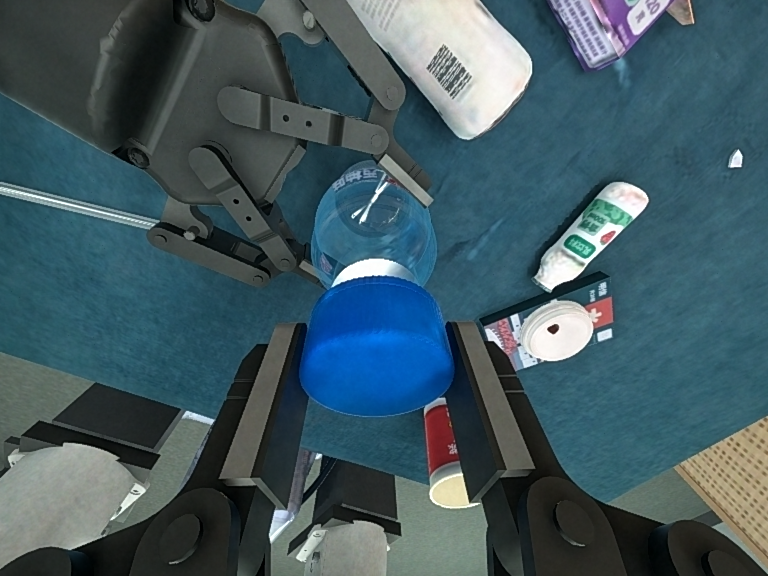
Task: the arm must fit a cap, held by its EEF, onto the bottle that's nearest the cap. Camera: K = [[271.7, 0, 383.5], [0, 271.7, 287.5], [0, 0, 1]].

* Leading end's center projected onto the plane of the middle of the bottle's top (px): (375, 301)
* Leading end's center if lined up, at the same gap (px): (376, 326)
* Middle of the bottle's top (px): (376, 302)
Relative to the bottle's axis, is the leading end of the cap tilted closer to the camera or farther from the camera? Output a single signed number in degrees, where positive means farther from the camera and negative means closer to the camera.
-12
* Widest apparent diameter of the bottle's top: 93 px
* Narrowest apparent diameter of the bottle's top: 80 px
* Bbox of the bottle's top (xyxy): [329, 258, 422, 338]
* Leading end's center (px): (376, 325)
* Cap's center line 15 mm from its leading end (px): (377, 367)
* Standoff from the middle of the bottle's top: 14.5 mm
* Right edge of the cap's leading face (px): (440, 323)
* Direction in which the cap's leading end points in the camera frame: [-0.04, -0.65, 0.76]
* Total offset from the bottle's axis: 0.3 mm
